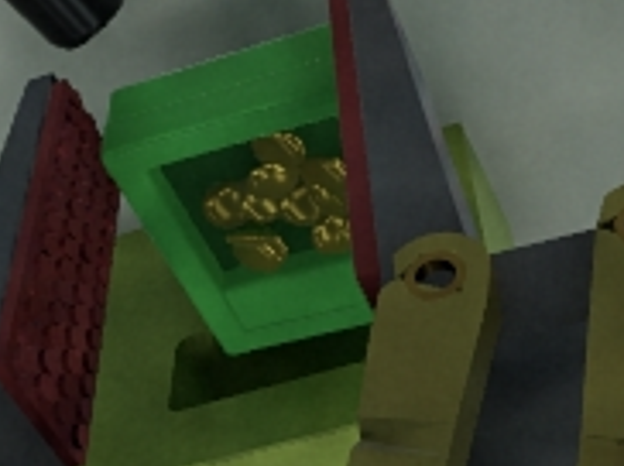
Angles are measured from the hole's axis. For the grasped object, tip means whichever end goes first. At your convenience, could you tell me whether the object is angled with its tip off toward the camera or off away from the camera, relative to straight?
Away
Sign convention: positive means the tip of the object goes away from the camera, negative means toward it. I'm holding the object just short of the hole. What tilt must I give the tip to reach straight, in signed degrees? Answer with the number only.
-9
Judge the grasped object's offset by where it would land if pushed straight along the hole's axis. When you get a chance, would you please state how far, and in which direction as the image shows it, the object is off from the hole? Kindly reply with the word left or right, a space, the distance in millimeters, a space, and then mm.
right 14 mm
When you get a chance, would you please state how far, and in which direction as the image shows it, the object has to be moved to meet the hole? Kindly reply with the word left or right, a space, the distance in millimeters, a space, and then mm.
left 14 mm
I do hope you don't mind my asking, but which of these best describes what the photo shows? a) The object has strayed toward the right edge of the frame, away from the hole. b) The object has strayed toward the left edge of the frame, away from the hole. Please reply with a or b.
a
